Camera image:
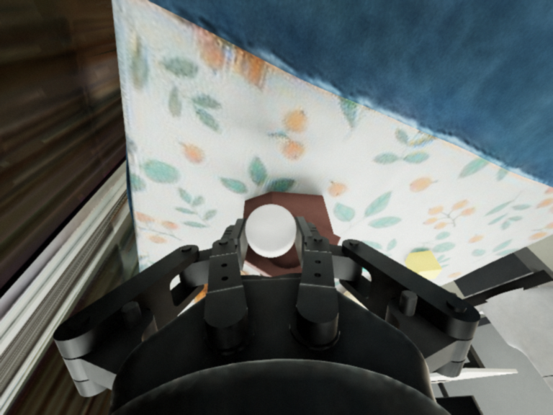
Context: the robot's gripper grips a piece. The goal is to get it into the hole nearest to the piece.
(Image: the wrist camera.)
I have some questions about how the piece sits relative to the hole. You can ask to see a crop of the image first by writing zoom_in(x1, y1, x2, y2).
zoom_in(210, 120, 360, 270)
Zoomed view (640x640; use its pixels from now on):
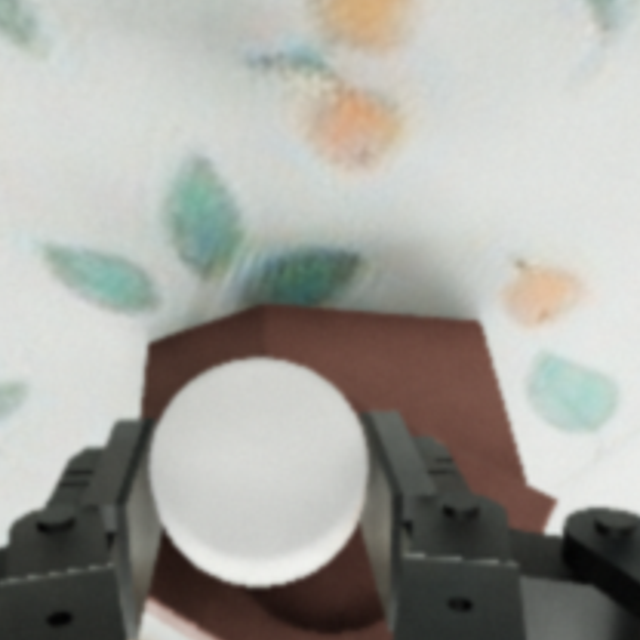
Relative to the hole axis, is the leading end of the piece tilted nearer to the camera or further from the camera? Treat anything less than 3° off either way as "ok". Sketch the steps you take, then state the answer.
Leading end at [260, 478]
10 mm back along its center line: [259, 464]
If it were straight, that would be at [258, 455]
The difference has a component of 8.6 px nearer to the camera
At about 5.44 px/mm, that's 8.6 / 5.44 = 1.6 mm
Its tail end leans asin(1.6 / 10) = 9° that way, so its leading end points further from the camera
Final answer: Further
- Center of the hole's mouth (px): [328, 527]
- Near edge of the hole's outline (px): [330, 633]
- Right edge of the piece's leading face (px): [365, 478]
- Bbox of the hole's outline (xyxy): [225, 434, 432, 632]
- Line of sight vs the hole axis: 20°
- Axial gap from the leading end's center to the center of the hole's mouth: 28.8 mm
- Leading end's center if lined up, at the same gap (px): [332, 472]
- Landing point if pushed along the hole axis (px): [265, 533]
